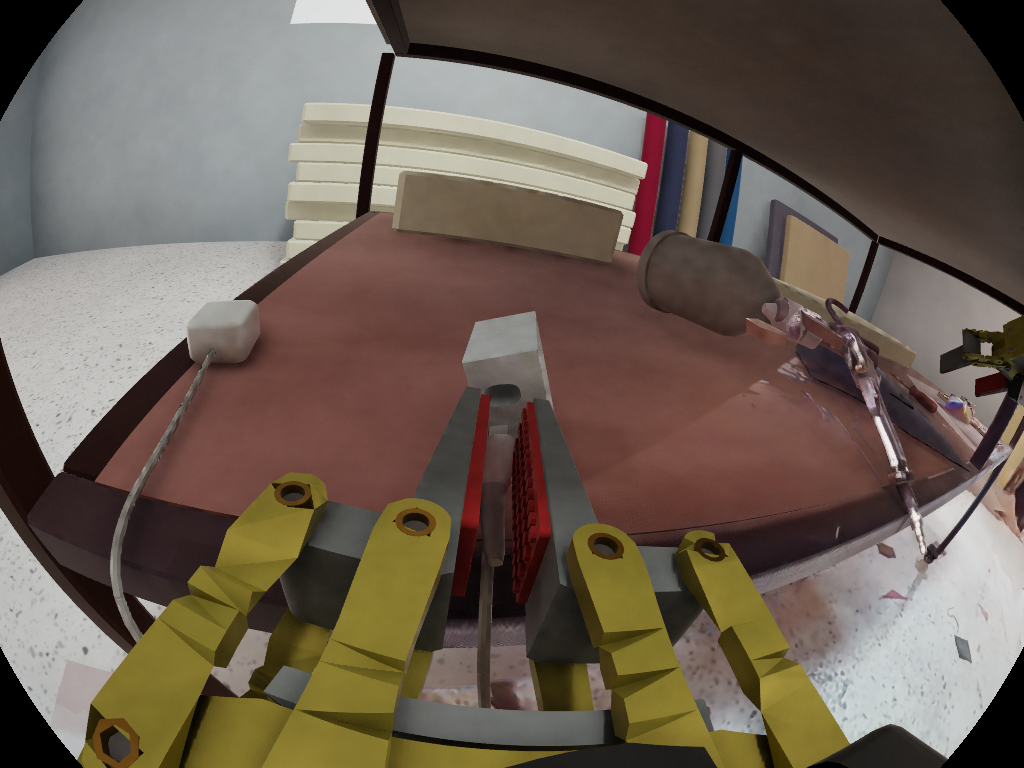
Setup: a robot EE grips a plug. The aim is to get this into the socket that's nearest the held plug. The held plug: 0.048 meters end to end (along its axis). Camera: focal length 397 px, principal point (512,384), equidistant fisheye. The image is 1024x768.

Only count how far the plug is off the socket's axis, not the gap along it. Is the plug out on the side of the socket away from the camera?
Yes

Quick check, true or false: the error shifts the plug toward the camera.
False

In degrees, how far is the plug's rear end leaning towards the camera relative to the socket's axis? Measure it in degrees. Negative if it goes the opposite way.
-5.2

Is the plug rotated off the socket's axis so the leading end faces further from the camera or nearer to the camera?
nearer

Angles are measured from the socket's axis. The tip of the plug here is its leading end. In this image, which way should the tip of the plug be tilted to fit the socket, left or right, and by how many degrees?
Right, 1.6 degrees

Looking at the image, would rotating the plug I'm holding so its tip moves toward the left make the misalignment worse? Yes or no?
Yes
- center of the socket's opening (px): (502,395)
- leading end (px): (499,426)
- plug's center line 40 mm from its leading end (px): (493,526)
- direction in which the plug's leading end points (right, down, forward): [0.02, -0.56, 0.83]
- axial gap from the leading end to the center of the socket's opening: 11 mm
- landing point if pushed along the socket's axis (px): (501,409)
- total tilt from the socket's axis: 5.5 degrees
